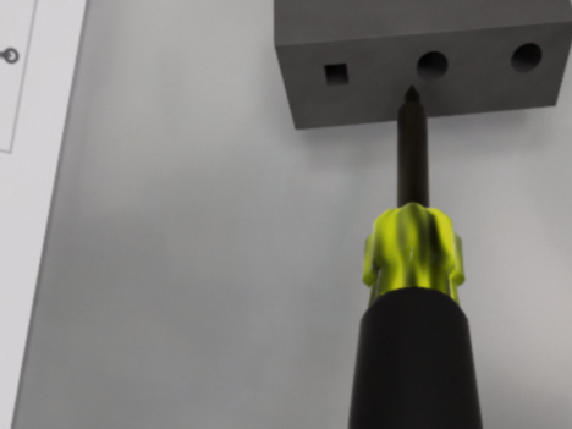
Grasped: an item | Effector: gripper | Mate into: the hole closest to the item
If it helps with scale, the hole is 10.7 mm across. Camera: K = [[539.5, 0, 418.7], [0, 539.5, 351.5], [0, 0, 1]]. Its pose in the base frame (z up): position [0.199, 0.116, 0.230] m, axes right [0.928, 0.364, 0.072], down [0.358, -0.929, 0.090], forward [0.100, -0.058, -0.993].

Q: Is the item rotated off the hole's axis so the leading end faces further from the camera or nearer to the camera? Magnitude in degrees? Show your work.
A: Leading end at [412, 84]
50 mm back along its center line: [413, 198]
If it were straight, that would be at [434, 201]
The difference has a component of 6.7 px nearer to the camera
At about 2.53 px/mm, that's 6.7 / 2.53 = 2.6 mm
Its tail end leans asin(2.6 / 50) = 3° that way, so its leading end points further from the camera
So: further, 3°
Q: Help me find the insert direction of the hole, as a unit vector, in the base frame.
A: [-0.39, 0.74, -0.54]
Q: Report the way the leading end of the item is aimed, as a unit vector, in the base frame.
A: [-0.27, 0.78, -0.57]
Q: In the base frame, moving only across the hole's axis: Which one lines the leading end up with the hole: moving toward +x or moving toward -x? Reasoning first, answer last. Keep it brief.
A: Move to the right ≈ 7.7 mm, along [0.82, 0.55, 0.16]
Move further from the camera ≈ 3.2 mm, along [0.42, -0.38, -0.82]
x: 7.7 × 0.82 + 3.2 × 0.42 = 7.7 mm
So: +x
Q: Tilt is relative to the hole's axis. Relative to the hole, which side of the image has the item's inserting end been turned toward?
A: Right
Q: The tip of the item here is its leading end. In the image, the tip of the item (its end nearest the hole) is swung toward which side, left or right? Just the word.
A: right
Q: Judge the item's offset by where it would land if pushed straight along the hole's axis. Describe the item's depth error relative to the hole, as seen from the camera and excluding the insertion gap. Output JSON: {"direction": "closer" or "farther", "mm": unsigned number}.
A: {"direction": "closer", "mm": 3.2}
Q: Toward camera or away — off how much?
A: 3.2 mm toward the camera.
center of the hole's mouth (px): [432, 66]
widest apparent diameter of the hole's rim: 32 px
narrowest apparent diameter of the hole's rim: 28 px
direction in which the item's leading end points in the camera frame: [-0.01, -0.87, 0.49]
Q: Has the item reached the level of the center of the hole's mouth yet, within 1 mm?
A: no
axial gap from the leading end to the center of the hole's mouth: 10.4 mm
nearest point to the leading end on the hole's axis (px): [436, 86]
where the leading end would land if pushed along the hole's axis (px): [408, 63]
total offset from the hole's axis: 8.3 mm
